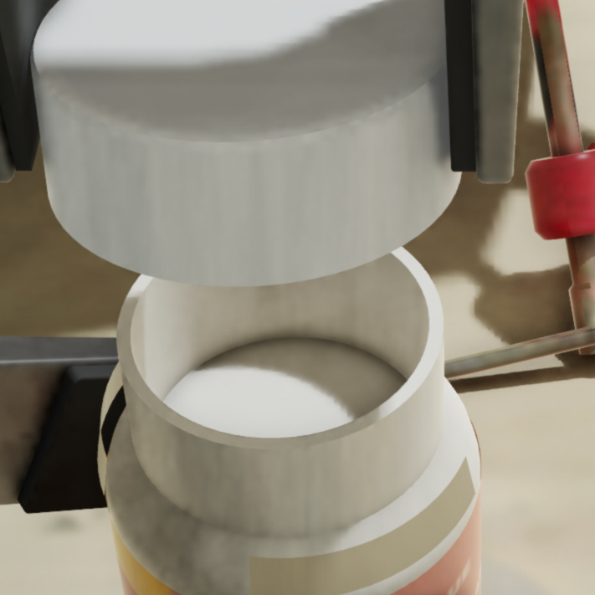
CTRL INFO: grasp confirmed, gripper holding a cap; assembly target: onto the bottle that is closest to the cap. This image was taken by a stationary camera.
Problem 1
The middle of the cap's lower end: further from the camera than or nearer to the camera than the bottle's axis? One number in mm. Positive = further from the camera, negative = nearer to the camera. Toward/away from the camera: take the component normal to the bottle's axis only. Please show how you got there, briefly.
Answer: Leading end at (253, 167), bottle at (278, 323)
Gap along the axis ≈ 38.0 mm
Pushed straight on, it lands at (275, 370)
Its miss has a component of 45.8 px nearer to the camera
Scale that way ≈ 5.19 px/mm
Offset = 45.8 / 5.19 = 8.8 mm
=> -8.8

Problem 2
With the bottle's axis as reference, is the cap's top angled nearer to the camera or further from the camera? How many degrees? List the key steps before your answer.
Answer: Leading end at (253, 167)
10 mm back along its center line: (249, 98)
If it were straight, that would be at (247, 107)
The difference has a component of 9.3 px further from the camera
At about 5.27 px/mm, that's 9.3 / 5.27 = 1.8 mm
Its top leans asin(1.8 / 10) = 10° that way, so its leading end points nearer to the camera
=> 10 degrees further

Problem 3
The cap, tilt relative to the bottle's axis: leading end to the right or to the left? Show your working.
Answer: Leading end at (253, 167)
10 mm back along its center line: (249, 98)
If it were straight, that would be at (247, 107)
The difference has a component of 2.6 px to the right
At about 8.1 px/mm, that's 2.6 / 8.1 = 0.3 mm
Its top leans asin(0.3 / 10) = 2° that way, so its leading end points to the left
=> Left
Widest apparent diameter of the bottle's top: 329 px
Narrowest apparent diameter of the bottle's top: 237 px
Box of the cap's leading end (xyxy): [47, 65, 460, 285]
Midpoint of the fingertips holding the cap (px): (253, 98)
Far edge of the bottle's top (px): (266, 210)
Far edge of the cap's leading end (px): (242, 66)
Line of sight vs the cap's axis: 58 degrees
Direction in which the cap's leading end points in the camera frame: [0.07, 0.81, 0.59]
